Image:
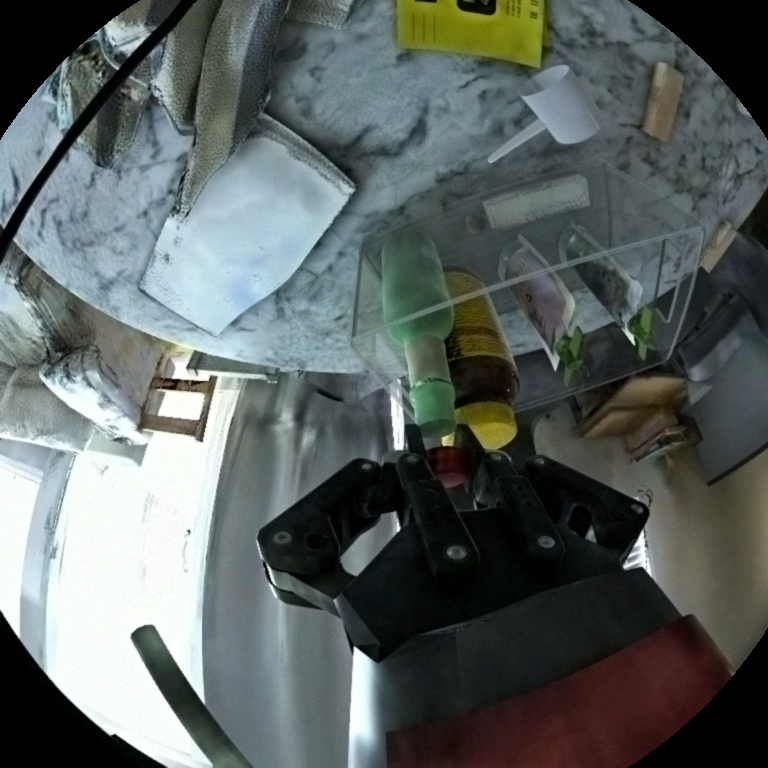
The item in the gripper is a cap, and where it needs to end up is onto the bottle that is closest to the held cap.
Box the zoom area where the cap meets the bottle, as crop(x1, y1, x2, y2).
crop(390, 380, 490, 480)
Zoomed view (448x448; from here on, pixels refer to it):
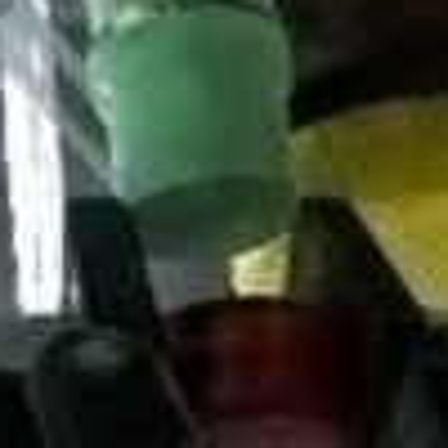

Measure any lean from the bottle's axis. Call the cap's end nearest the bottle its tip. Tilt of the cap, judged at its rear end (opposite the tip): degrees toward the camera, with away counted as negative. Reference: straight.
3°

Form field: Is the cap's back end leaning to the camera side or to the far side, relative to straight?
The back end leans 3° to the camera side.

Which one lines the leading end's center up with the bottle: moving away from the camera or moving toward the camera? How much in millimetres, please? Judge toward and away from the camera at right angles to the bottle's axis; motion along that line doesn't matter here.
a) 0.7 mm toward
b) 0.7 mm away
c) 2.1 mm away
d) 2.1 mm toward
c

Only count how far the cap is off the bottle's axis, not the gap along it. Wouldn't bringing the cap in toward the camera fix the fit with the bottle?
No

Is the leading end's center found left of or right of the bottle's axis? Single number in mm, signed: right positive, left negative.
-0.1
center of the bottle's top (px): [211, 222]
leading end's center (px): [225, 344]
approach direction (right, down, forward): [-0.03, -0.80, 0.59]
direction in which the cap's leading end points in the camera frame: [-0.02, -0.78, 0.63]
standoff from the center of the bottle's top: 16.6 mm
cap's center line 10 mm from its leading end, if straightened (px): [235, 428]
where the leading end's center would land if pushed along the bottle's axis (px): [209, 214]
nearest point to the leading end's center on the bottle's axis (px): [227, 351]
